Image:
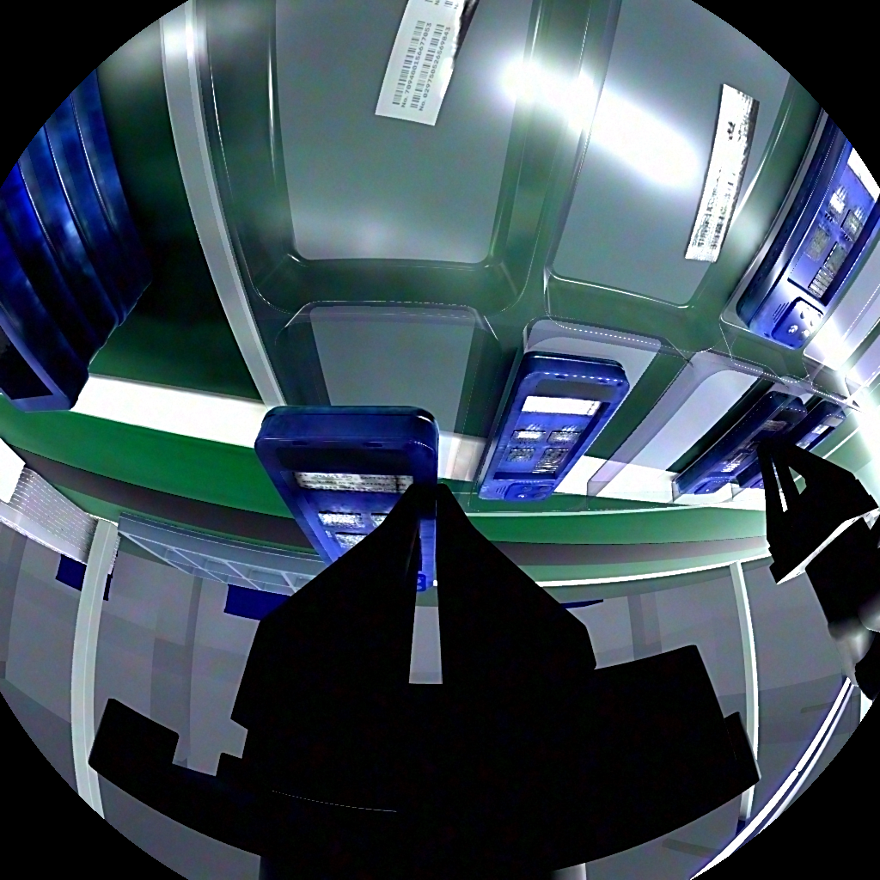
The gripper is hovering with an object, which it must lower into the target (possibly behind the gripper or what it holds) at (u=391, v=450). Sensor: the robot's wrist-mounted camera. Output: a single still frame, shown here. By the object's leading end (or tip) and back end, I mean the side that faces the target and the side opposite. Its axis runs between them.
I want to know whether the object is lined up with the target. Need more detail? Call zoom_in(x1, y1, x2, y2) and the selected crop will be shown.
zoom_in(120, 100, 600, 580)
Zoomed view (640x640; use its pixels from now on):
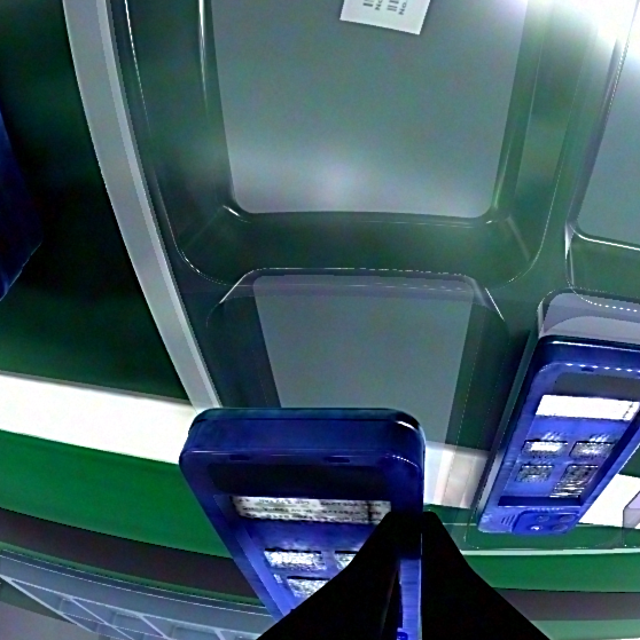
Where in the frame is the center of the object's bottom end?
(343, 552)
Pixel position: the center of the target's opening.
(361, 467)
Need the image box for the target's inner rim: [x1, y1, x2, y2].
[193, 300, 520, 548]
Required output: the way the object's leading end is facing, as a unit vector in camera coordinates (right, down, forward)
[0.00, -0.75, 0.66]
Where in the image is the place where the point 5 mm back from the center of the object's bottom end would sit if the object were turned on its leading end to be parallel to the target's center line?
(342, 567)
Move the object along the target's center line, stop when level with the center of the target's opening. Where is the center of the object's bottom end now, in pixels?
(352, 454)
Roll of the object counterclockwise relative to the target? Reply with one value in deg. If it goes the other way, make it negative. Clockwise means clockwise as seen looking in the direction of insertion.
+3.1
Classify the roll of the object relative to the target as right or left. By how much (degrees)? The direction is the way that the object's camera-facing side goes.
Left, 3.1 degrees
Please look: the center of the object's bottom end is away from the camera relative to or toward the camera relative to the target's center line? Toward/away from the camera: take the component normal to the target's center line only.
Toward
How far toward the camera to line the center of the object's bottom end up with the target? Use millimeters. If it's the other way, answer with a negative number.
-8.6
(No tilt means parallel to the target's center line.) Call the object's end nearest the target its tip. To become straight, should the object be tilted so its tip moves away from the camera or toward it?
It should be tilted so its tip moves toward the camera.
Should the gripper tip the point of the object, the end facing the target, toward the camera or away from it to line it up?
Toward the camera
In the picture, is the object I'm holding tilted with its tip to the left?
No
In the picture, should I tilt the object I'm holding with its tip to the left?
Yes
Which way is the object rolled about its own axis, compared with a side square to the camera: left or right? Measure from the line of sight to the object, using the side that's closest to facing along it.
Left
